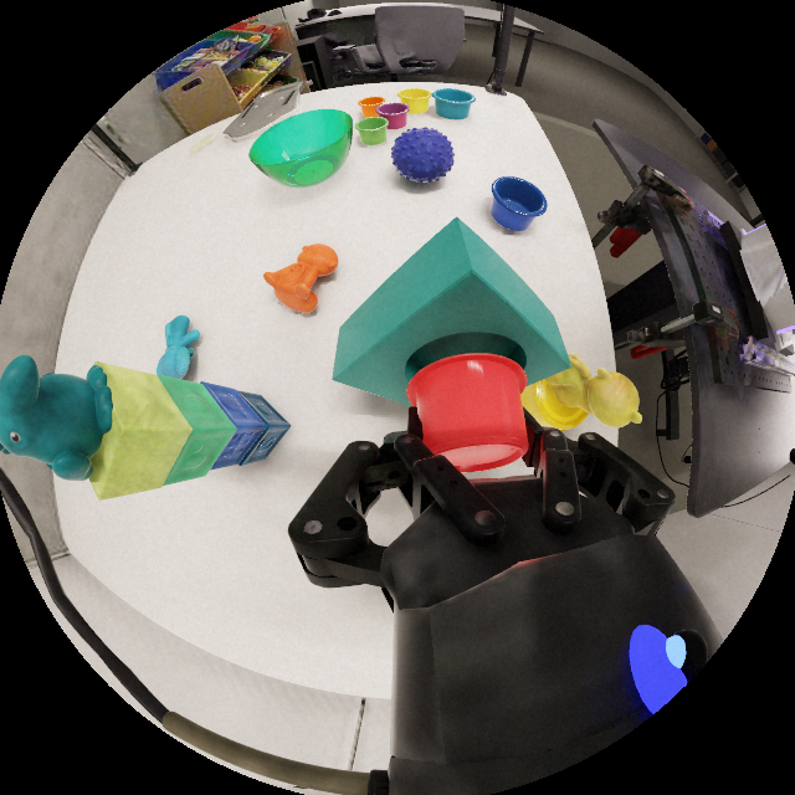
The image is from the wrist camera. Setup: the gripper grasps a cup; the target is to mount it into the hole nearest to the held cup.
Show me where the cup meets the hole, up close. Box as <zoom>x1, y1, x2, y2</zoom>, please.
<zoom>340, 310, 560, 530</zoom>
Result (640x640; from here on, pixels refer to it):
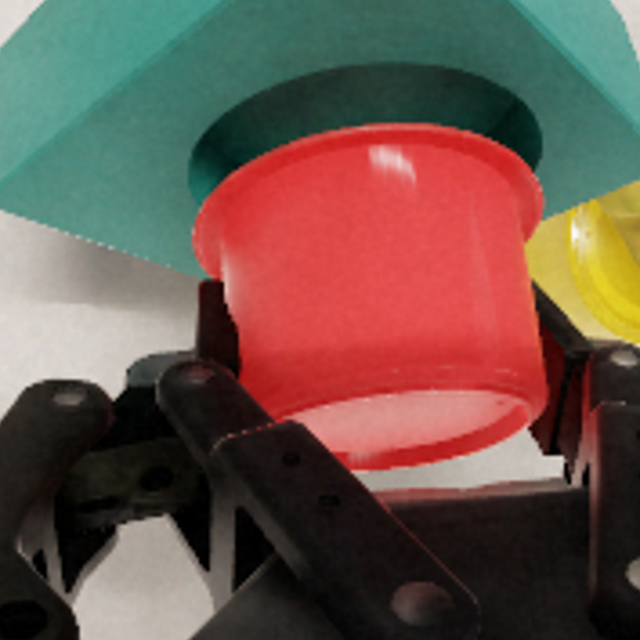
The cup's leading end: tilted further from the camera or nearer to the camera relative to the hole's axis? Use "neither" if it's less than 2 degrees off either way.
Further
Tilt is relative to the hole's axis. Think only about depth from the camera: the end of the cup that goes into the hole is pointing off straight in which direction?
Away from the camera
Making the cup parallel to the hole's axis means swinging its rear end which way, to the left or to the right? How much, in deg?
Left, 1 degree
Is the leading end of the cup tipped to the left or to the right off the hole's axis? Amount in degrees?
Left, 1 degree
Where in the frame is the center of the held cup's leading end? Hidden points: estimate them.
(368, 225)
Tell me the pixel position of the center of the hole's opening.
(367, 174)
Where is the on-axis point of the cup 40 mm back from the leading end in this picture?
(391, 418)
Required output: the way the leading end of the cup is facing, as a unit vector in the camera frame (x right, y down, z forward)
[0.00, -0.88, 0.48]
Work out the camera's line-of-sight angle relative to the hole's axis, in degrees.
60 degrees
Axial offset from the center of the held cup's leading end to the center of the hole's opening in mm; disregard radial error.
11.5 mm
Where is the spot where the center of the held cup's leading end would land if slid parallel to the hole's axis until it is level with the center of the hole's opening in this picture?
(363, 175)
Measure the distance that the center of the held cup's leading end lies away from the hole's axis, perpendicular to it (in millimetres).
0.8 mm
